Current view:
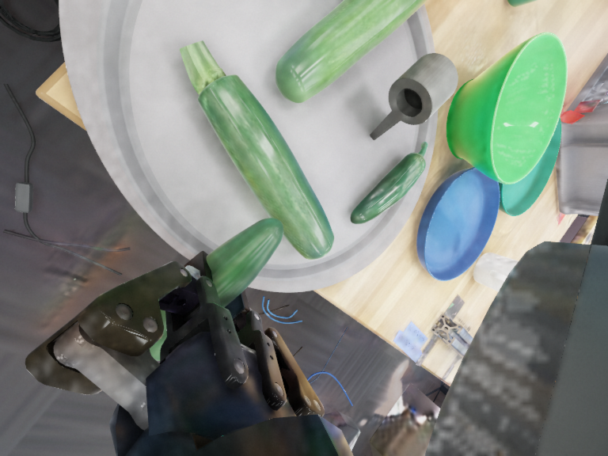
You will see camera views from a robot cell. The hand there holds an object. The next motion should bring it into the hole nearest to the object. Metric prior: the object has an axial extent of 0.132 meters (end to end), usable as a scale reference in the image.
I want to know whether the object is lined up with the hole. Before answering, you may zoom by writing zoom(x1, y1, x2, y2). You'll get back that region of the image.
zoom(120, 40, 480, 400)
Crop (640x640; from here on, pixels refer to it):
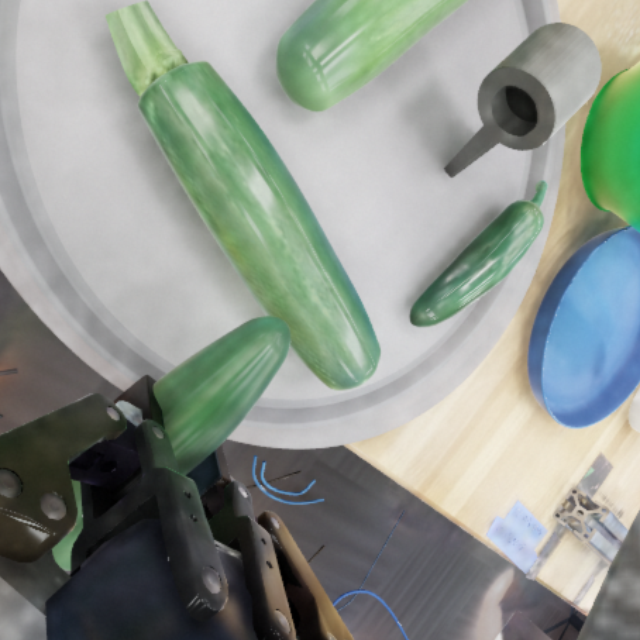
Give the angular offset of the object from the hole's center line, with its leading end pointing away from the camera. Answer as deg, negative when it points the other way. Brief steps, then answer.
If it were straight, the object would be seen about 84° from end-on
It's seen about 89° from end-on
Its back end leans 89 - 84 = 5° away from the camera, so its leading end points toward the camera
=> -5
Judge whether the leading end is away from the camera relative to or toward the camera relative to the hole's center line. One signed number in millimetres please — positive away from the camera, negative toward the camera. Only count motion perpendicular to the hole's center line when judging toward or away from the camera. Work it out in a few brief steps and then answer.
Leading end at (285, 321), hole at (513, 112)
Gap along the axis ≈ 139.4 mm
Pushed straight in, it lands at (496, 118)
Its miss has a component of 17.2 px away from the camera
Scale that way ≈ 1.74 px/mm
Offset = 17.2 / 1.74 = 9.9 mm
=> +9.9
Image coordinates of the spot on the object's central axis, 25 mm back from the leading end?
(242, 363)
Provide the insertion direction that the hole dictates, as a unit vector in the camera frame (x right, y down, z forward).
[0.70, -0.70, 0.15]
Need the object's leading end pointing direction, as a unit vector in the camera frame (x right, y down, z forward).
[0.72, -0.69, 0.06]
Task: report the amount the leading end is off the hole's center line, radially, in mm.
10.4 mm
